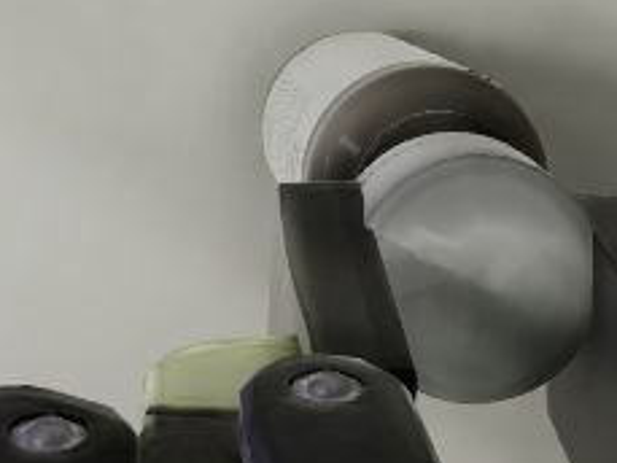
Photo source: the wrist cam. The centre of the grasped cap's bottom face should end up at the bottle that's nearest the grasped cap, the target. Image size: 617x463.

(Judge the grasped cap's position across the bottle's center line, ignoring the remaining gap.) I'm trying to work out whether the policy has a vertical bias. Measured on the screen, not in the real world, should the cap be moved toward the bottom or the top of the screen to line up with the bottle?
Top
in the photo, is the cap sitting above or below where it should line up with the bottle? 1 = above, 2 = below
2
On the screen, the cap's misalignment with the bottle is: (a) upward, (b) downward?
(b) downward
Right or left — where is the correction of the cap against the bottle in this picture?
Right
